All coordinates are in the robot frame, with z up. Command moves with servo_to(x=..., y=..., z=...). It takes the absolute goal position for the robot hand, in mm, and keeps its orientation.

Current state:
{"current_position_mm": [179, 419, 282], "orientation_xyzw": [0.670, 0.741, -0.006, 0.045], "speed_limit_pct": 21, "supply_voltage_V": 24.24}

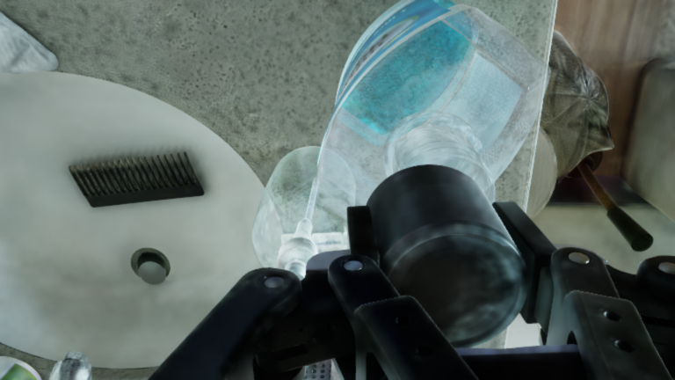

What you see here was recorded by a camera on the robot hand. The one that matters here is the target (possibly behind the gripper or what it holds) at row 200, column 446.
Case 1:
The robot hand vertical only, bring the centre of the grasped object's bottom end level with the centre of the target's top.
servo_to(x=179, y=419, z=268)
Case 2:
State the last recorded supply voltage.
24.24 V
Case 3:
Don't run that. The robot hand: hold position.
servo_to(x=179, y=419, z=282)
